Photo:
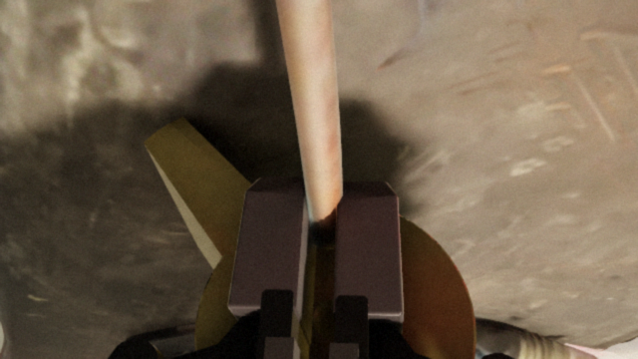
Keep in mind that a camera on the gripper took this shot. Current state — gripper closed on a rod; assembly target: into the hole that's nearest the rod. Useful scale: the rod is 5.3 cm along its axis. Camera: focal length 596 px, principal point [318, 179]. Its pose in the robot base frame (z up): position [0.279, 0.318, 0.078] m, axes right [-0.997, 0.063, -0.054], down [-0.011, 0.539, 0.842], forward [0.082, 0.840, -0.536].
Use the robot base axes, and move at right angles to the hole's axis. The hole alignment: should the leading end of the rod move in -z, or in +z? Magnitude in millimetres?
+z, 7.7 mm

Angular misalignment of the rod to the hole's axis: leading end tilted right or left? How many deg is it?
0°

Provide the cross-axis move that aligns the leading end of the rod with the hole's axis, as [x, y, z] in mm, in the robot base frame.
[-0.6, 0.0, 7.7]

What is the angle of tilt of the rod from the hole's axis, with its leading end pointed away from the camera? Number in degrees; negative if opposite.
-1

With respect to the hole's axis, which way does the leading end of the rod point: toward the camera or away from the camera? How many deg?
Toward, 1°

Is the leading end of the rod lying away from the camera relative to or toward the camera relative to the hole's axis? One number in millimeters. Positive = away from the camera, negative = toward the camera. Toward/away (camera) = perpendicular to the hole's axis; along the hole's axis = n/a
7.7

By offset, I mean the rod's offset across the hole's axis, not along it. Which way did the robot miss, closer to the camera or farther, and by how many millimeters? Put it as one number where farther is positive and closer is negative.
+7.7 mm

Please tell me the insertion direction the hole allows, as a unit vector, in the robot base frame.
[0.00, 1.00, 0.00]

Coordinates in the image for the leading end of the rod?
[328, 241]

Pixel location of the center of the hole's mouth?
[333, 319]

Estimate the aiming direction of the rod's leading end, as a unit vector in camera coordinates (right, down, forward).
[0.06, 0.55, 0.83]

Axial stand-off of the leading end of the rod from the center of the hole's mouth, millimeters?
13.6 mm

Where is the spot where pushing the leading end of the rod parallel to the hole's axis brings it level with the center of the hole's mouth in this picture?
[331, 276]

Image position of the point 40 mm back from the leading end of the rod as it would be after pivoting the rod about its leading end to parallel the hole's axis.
[308, 60]
